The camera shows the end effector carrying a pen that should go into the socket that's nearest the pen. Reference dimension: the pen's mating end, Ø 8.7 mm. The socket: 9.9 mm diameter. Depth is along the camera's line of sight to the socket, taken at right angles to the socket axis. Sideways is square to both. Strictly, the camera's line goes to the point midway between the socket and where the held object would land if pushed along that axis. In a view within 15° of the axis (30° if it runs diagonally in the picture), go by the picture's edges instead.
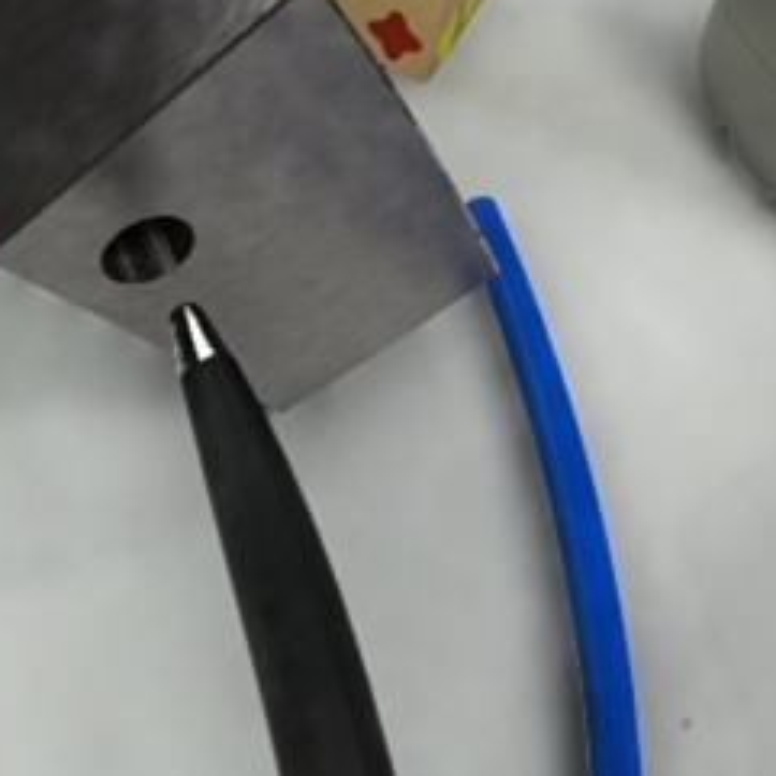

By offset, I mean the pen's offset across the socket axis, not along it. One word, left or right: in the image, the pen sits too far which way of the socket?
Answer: right
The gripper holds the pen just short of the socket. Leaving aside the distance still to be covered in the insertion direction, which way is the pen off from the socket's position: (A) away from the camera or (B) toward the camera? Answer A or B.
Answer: A
